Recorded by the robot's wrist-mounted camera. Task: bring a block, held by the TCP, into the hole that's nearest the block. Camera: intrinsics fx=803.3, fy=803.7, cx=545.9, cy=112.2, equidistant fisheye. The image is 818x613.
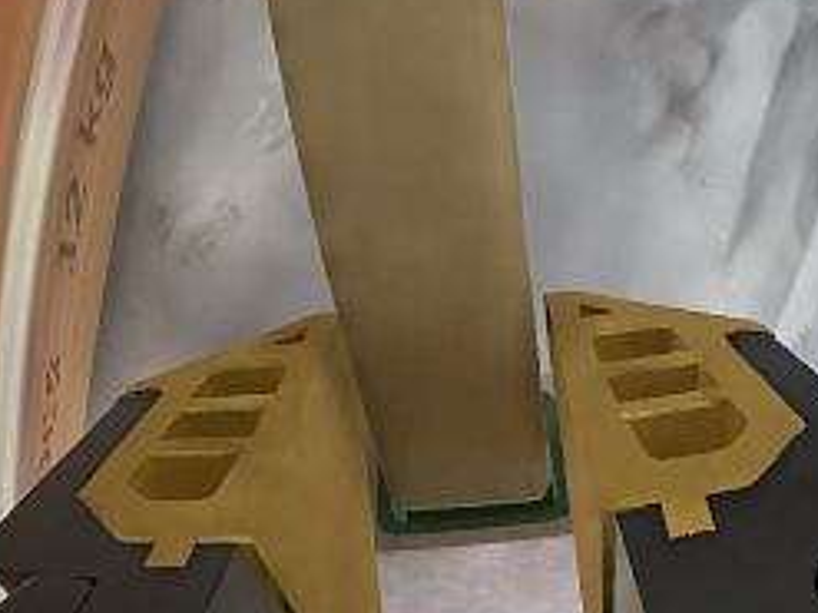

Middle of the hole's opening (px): (471, 459)
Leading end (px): (471, 457)
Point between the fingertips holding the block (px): (450, 339)
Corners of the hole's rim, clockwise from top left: (394, 413), (542, 398), (559, 508), (391, 524)
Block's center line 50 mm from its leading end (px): (426, 211)
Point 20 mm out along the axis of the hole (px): (456, 382)
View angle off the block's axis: 41°
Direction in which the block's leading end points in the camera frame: [0.07, 0.90, 0.42]
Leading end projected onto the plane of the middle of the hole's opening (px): (474, 475)

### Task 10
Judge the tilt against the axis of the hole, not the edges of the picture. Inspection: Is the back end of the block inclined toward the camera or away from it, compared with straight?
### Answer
The back end is inclined 2° away from the camera.

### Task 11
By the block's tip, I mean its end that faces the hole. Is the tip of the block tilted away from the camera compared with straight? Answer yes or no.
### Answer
no

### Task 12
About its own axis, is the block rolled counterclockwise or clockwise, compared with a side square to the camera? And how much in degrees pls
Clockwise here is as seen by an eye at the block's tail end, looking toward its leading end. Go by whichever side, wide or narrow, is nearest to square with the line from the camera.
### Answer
Clockwise, 7°

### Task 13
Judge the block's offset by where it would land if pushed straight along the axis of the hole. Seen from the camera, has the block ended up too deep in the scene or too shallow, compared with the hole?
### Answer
Too shallow

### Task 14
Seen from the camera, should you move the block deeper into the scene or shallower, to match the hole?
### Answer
Deeper
